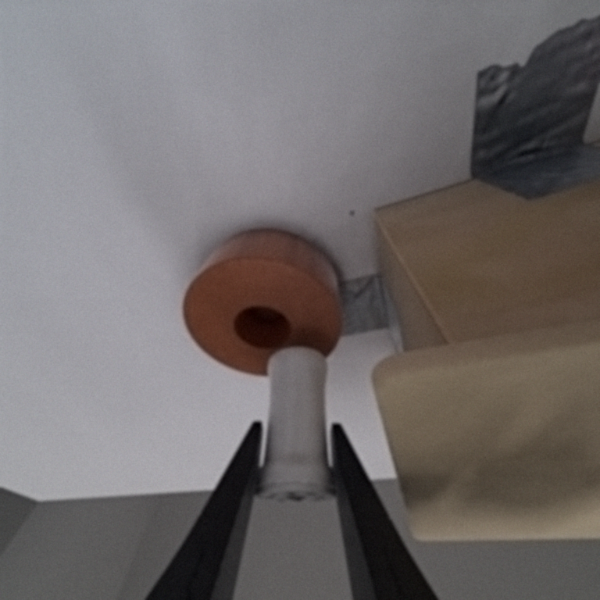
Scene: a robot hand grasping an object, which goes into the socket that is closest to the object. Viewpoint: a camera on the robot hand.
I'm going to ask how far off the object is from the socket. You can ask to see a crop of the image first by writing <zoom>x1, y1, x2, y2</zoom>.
<zoom>230, 240, 540, 550</zoom>
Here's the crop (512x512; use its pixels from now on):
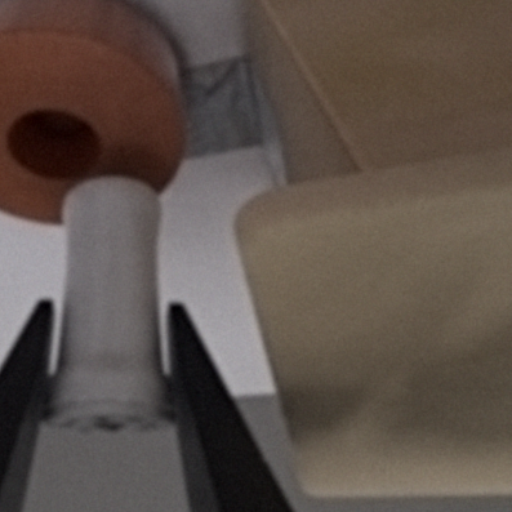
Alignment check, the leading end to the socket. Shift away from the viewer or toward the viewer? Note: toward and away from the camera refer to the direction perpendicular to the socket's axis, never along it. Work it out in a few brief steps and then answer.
Leading end at [113, 202], socket at [54, 146]
Gap along the axis ≈ 14.8 mm
Pushed straight in, it lands at [115, 168]
Its miss has a component of 12.9 px away from the viewer
Scale that way ≈ 2.12 px/mm
Offset = 12.9 / 2.12 = 6.1 mm
Answer: toward
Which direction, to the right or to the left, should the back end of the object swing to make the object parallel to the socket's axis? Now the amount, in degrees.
3 degrees left
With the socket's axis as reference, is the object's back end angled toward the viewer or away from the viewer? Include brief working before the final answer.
If it were straight, the object would be seen about 51° from end-on
It's seen about 59° from end-on
Its back end leans 59 - 51 = 8° away from the viewer, so its leading end points toward the viewer
Answer: away
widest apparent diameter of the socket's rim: 97 px
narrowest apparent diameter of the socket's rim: 69 px
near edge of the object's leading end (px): [120, 175]
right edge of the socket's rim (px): [101, 153]
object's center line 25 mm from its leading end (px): [111, 283]
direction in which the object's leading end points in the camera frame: [0.01, -0.71, 0.71]
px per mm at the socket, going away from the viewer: 2.2
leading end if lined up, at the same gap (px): [46, 180]
